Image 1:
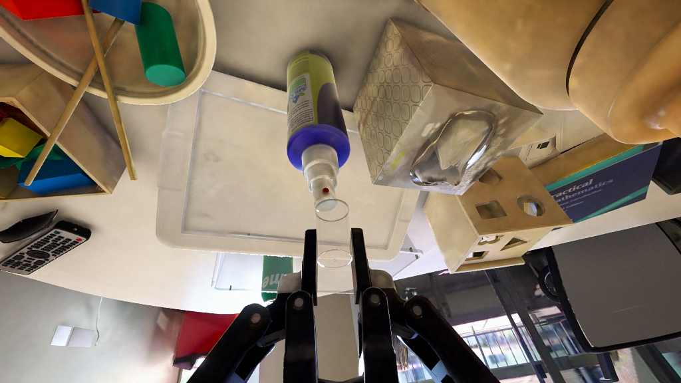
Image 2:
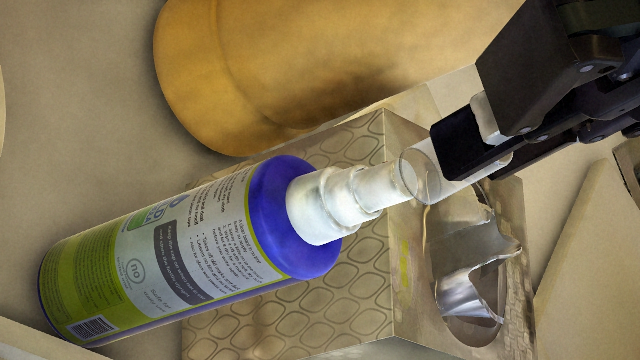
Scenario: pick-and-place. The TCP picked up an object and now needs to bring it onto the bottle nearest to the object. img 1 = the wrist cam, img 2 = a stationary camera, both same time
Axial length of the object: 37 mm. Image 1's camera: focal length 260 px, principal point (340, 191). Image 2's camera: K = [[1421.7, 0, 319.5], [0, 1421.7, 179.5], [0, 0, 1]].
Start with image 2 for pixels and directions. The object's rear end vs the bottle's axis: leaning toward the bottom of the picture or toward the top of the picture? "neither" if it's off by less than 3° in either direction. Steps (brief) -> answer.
Leading end at (420, 176)
10 mm back along its center line: (439, 165)
If it were straight, that would be at (441, 168)
The difference has a component of 2.9 px toward the top of the picture
At about 2.72 px/mm, that's 2.9 / 2.72 = 1.1 mm
Its rear end leans asin(1.1 / 10) = 6° that way, so its leading end points toward the bottom of the picture
Answer: Up
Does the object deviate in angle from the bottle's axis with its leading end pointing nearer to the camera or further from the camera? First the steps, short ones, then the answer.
Leading end at (420, 176)
10 mm back along its center line: (439, 165)
If it were straight, that would be at (441, 168)
The difference has a component of 0.6 px nearer to the camera
At about 1.46 px/mm, that's 0.6 / 1.46 = 0.4 mm
Its rear end leans asin(0.4 / 10) = 2° that way, so its leading end points further from the camera
Answer: Further
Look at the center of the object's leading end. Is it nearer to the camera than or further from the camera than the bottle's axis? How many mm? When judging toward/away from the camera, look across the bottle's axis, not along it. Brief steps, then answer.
Image 2: leading end at (420, 176), bottle at (405, 178)
Image 1: leading end at (332, 210), bottle at (325, 206)
Let g be the gap along the axis, d the offset away from image 2's camera, and s the offset downward in image 2
s ≈ 1.1 mm
In image 2 it looks 5.3 mm out along the axis: 0.83 g + 0.56 d = 5.3
In image 1 it looks 3.8 mm across the axis (right is positive): 0.99 d + 0.16 s = 3.8
Solving: g = 3.9 mm, d = 3.7 mm
Answer: 3.7 mm further
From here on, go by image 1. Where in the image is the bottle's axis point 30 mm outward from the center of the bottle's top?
(330, 246)
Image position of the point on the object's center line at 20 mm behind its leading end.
(333, 235)
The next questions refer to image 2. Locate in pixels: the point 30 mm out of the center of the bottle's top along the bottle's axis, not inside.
(471, 154)
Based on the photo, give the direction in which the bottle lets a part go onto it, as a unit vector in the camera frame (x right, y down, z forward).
[-0.75, 0.28, 0.60]
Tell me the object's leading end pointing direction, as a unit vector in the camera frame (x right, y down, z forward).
[-0.68, 0.37, 0.63]
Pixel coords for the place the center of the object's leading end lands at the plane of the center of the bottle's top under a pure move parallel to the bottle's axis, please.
(411, 179)
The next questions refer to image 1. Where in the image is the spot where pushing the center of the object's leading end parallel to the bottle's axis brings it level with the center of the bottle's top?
(331, 205)
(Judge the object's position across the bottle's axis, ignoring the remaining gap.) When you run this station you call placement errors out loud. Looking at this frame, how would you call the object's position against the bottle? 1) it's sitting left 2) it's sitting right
2
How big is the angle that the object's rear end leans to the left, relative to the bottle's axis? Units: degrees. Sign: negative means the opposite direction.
3
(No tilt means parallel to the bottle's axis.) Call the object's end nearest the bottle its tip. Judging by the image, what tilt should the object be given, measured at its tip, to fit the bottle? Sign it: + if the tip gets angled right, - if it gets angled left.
-3°
